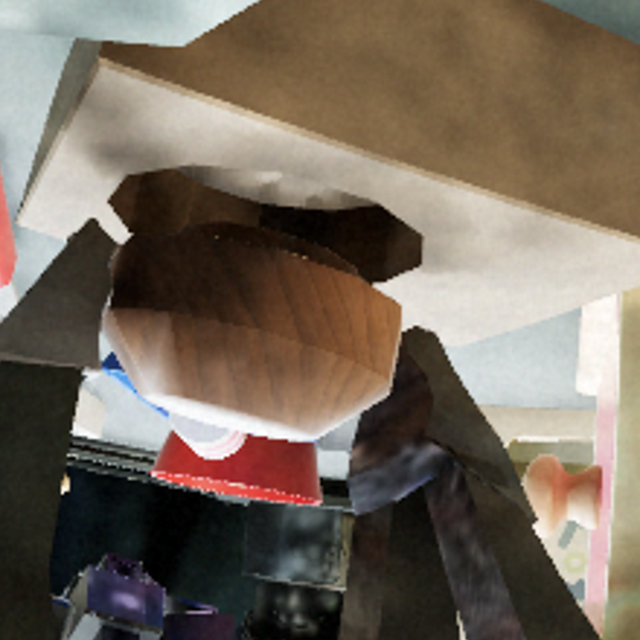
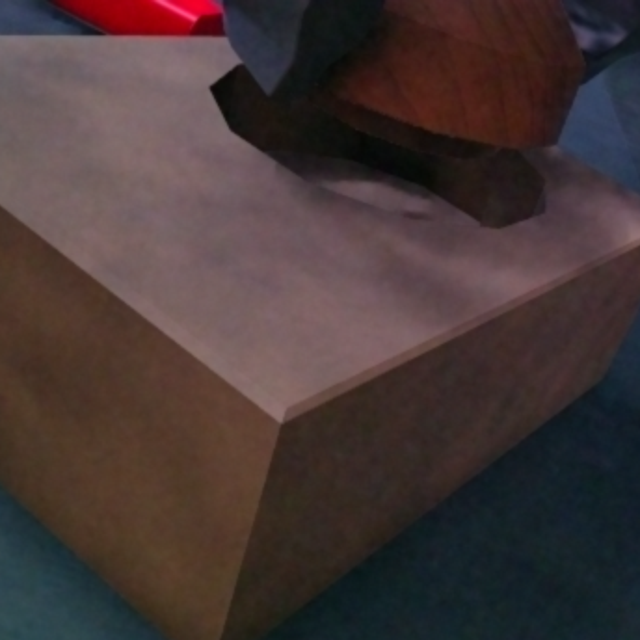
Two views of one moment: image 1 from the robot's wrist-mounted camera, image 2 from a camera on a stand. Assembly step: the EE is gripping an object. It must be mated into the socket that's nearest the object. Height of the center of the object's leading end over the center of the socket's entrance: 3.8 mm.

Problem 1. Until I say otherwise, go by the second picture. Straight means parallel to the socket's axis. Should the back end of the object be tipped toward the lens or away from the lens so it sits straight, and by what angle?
Toward the lens, 4°

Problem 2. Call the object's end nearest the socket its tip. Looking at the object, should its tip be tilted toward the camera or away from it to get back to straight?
away

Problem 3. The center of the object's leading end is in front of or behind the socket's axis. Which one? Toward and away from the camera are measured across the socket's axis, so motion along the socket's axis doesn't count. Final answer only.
In front

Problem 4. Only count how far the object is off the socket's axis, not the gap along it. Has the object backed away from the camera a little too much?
No
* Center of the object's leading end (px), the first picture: x=266, y=259
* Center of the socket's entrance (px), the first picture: x=265, y=235
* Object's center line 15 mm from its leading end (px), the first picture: x=243, y=353
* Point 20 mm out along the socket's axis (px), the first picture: x=243, y=361
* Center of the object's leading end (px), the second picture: x=398, y=115
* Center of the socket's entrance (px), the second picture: x=390, y=137
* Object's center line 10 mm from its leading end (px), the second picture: x=419, y=44
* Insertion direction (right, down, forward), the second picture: [-0.36, 0.78, 0.51]
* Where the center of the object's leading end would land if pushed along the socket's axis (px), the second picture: x=391, y=140
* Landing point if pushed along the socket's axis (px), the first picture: x=271, y=235

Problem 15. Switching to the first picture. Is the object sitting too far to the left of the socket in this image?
No

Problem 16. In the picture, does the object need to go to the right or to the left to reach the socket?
It needs to go to the left.

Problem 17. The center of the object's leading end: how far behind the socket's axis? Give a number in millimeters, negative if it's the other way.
-0.4
